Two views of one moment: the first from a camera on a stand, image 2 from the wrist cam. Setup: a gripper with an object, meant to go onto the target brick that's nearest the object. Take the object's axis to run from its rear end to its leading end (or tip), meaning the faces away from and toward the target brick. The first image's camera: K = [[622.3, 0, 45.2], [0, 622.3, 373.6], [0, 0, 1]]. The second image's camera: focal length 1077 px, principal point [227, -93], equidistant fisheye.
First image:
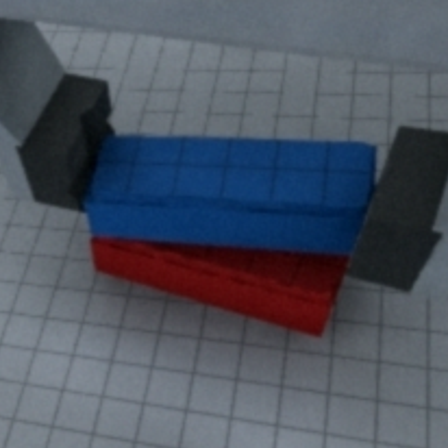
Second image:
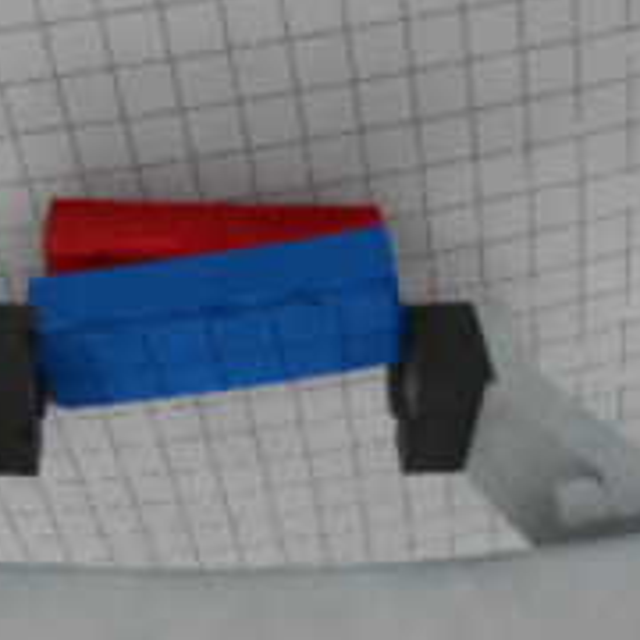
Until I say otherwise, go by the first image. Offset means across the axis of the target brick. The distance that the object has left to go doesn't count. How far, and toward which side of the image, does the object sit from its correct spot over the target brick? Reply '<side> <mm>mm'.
right 0.7mm
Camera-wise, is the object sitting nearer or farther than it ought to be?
farther
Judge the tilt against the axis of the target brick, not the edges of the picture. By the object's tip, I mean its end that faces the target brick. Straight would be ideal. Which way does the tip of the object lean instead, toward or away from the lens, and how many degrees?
Away from the lens, 4°
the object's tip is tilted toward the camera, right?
no
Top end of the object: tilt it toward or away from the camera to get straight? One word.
away
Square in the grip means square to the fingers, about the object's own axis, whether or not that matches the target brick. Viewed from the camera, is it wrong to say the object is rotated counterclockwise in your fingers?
No
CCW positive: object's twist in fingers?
+12°
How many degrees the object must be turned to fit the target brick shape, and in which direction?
13° clockwise
